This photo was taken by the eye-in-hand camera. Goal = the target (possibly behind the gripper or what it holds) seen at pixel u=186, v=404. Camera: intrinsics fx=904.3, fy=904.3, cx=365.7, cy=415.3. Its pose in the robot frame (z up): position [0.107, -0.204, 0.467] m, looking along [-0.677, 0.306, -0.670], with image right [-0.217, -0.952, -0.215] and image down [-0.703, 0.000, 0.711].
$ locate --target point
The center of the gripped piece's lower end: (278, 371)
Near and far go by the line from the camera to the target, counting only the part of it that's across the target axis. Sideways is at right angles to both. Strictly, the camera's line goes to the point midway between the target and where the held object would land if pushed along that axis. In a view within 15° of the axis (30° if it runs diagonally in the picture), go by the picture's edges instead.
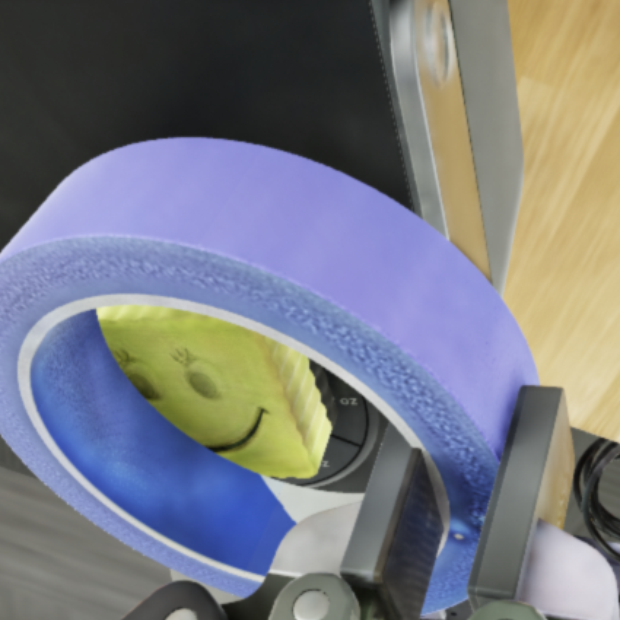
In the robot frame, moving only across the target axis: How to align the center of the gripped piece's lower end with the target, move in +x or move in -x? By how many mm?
-x, 17 mm
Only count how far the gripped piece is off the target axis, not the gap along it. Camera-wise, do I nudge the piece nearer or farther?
farther
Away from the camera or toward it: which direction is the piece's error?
Toward the camera.
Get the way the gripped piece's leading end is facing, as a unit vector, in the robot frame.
[0.05, -0.10, -0.99]
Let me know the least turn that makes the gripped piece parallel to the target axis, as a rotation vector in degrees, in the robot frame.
[6, 3, 0]
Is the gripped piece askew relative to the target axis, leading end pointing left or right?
Right
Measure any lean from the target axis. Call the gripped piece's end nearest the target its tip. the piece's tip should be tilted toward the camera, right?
no
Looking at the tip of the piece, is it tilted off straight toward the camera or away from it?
Toward
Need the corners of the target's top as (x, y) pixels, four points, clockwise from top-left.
(38, 321), (258, 313), (322, 481), (131, 476)
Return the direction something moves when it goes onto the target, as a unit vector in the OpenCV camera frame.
[0.21, -0.71, 0.67]
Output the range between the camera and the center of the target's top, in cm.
20.6 cm
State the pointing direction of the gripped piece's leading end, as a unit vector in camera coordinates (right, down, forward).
[0.30, -0.74, 0.60]
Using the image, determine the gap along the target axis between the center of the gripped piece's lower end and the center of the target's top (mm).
8 mm
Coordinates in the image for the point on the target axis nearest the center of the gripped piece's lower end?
(173, 432)
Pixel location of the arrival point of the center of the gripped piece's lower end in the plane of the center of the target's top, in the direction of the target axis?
(290, 342)
